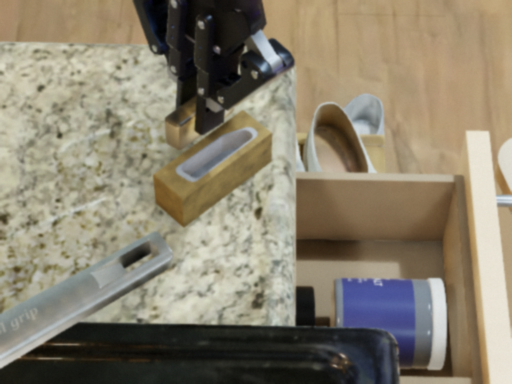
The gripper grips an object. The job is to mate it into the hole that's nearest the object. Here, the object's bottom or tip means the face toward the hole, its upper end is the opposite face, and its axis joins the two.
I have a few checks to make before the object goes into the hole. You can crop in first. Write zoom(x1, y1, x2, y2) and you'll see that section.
zoom(140, 50, 300, 210)
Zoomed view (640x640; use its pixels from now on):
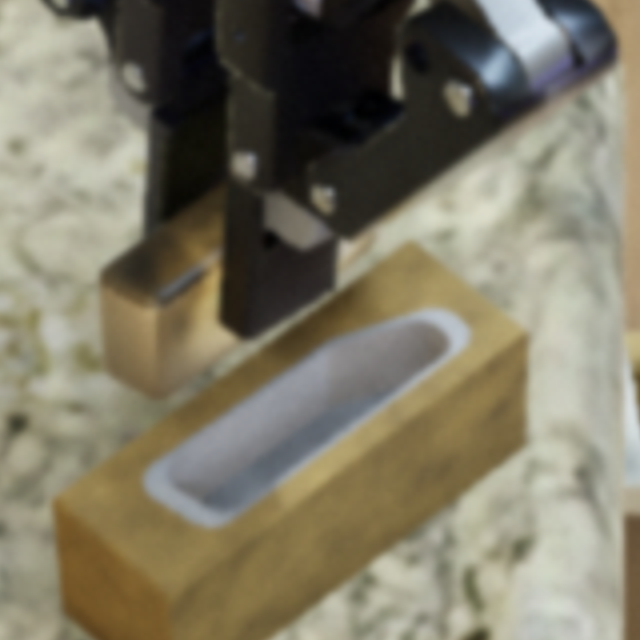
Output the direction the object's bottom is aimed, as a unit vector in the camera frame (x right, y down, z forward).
[0.00, 0.59, 0.80]
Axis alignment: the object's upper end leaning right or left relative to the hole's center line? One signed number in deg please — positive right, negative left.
-0.5
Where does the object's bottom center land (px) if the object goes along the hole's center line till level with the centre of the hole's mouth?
(241, 314)
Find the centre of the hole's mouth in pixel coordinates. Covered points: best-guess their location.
(308, 406)
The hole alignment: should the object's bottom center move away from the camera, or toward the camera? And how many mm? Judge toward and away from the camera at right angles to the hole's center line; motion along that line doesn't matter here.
Toward, 20.8 mm
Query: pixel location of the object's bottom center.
(241, 307)
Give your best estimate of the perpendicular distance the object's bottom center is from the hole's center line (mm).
23.4 mm
